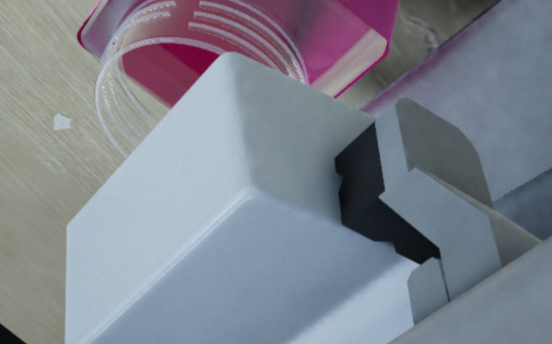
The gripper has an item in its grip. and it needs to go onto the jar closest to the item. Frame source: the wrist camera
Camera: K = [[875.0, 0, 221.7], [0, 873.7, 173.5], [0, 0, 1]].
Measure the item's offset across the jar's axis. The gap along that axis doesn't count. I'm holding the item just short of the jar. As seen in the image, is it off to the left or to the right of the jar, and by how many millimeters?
To the right, 17.8 mm

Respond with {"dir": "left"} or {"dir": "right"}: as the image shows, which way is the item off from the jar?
{"dir": "right"}

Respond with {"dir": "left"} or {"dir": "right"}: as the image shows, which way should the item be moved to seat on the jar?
{"dir": "left"}

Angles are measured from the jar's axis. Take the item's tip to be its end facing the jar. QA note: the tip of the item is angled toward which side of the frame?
Left
